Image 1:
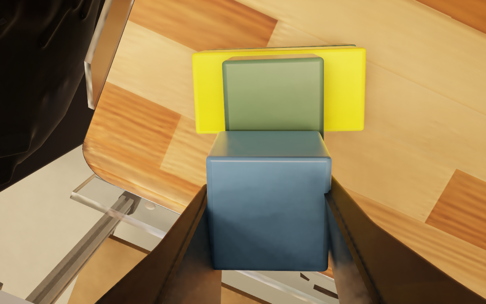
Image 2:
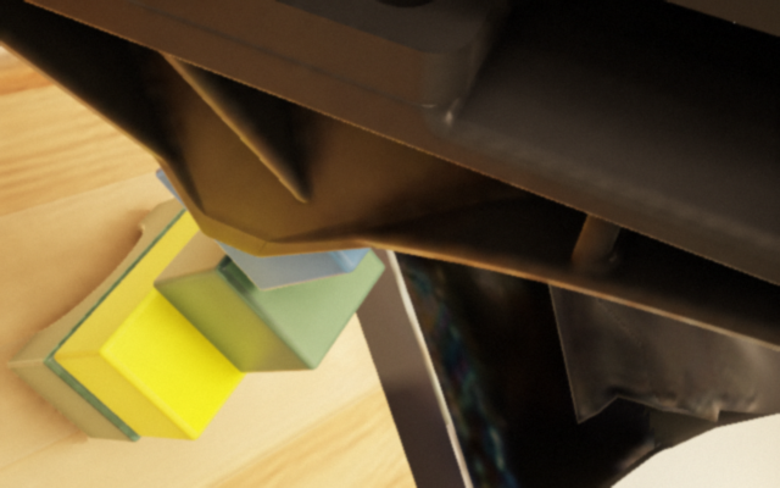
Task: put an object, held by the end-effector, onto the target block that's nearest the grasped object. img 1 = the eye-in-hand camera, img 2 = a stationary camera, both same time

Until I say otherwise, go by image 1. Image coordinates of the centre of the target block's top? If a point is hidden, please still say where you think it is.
[273, 110]

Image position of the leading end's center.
[268, 178]

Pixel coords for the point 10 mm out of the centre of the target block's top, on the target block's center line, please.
[273, 115]

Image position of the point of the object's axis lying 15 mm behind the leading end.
[268, 196]

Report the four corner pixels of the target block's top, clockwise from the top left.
[221, 60], [324, 56], [324, 157], [225, 159]

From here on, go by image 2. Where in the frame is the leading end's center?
[255, 184]

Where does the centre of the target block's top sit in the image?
[309, 267]

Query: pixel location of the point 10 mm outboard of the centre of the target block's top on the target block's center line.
[339, 261]

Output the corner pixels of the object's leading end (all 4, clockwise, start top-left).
[150, 174], [251, 78], [345, 192], [260, 294]

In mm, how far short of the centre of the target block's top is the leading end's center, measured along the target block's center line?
2.7 mm

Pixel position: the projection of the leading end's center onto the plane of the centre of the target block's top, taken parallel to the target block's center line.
[248, 186]

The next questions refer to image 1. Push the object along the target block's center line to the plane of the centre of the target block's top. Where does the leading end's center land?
[268, 176]

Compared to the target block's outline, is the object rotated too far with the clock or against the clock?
with

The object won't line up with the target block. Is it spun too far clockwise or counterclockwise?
It's spun 1.6° too far clockwise.

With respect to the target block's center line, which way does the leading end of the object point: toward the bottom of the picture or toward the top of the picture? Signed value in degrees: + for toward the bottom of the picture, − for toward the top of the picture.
-0.9

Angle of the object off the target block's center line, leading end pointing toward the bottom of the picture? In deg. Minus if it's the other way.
-0.9

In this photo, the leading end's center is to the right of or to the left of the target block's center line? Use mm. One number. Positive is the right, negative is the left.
-1.2

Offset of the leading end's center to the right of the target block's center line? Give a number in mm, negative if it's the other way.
-1.2

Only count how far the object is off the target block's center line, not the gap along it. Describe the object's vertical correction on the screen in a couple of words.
Move it up

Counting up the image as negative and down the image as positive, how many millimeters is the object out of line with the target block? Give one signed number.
+20.1 mm

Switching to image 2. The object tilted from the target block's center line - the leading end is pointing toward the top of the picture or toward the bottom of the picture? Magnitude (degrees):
0.5 degrees down
